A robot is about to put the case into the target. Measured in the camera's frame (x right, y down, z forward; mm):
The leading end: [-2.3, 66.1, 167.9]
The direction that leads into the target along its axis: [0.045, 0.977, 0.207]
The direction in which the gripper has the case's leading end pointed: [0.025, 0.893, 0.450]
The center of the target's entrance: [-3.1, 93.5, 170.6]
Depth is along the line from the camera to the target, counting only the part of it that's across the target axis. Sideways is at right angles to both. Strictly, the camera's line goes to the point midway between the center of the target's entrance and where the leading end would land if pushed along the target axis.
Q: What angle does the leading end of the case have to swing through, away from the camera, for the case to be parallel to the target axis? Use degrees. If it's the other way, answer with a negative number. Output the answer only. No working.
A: -15
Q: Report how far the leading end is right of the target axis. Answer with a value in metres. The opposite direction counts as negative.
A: 0.002
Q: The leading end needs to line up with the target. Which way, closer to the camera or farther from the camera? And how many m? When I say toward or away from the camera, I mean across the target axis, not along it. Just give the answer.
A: closer, 0.003 m
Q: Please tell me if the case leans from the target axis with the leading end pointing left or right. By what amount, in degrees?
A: 0°
